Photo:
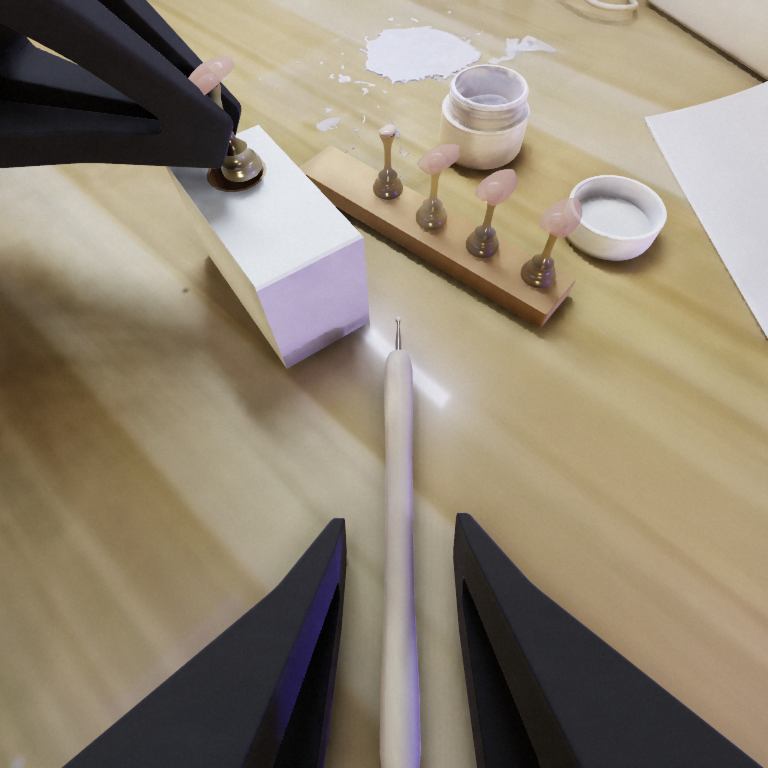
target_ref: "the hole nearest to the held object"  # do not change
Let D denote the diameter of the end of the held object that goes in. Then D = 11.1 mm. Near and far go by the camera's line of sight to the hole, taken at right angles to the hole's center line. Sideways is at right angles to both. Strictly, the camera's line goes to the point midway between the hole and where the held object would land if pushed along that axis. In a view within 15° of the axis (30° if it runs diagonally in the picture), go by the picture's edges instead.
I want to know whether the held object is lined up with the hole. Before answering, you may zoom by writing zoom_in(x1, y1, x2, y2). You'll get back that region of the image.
zoom_in(100, 20, 340, 260)
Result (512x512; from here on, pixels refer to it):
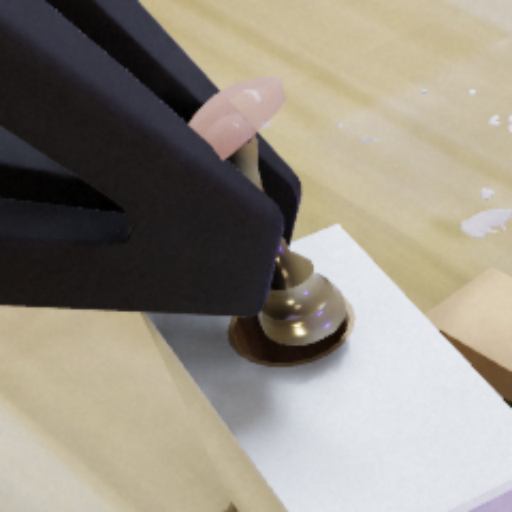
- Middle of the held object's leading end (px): (306, 319)
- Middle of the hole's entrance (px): (291, 324)
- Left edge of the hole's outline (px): (234, 338)
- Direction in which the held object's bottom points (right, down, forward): [0.11, 0.49, 0.87]
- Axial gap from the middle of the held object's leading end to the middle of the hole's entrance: 3 mm
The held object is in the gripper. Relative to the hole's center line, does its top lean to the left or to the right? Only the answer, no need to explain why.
Left
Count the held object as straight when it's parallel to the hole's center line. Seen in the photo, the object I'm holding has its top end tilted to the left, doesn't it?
Yes
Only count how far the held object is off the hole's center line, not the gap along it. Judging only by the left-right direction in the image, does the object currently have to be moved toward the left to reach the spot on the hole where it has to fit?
Yes
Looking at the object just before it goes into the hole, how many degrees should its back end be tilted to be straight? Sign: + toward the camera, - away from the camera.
+3°
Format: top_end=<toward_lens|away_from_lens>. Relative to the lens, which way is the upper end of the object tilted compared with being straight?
top_end=away_from_lens
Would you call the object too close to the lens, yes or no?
Yes
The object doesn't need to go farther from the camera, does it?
Yes, it does.
